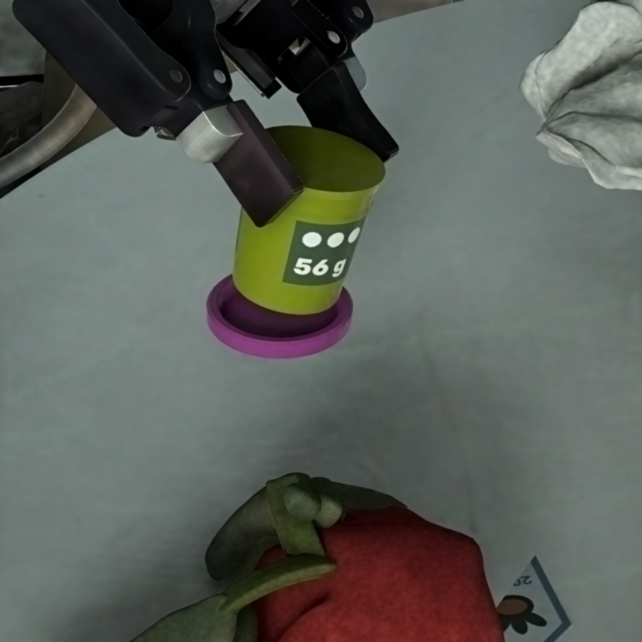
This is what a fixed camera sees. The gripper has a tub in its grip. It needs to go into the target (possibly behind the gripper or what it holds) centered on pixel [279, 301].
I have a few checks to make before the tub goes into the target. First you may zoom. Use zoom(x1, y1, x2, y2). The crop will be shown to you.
zoom(120, 140, 440, 460)
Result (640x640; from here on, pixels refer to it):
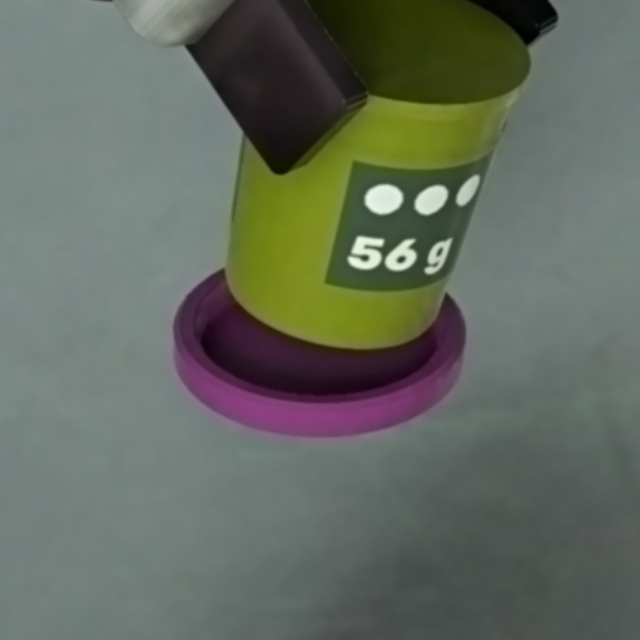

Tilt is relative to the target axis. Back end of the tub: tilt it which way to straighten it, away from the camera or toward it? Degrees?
Toward the camera, 4.3°

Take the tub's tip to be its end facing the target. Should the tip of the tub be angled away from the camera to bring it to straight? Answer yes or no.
yes

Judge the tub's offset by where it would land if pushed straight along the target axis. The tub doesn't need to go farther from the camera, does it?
Yes, it does.

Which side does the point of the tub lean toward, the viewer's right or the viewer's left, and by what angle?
The viewer's left, 10.4°

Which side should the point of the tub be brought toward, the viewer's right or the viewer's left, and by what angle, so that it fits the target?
The viewer's right, 10.4°

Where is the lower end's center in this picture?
x=330, y=294

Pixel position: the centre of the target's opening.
x=319, y=323

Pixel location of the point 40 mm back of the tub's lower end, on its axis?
x=376, y=88

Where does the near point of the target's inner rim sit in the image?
x=318, y=394

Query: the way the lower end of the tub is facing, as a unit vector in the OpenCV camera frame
[-0.20, 0.85, 0.49]

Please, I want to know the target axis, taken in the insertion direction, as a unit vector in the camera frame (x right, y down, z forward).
[-0.02, 0.83, 0.56]

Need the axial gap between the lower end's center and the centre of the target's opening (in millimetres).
6.9 mm

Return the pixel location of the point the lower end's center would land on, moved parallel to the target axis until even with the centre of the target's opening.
x=330, y=328

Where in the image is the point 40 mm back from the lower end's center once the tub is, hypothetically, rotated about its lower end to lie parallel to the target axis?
x=332, y=93
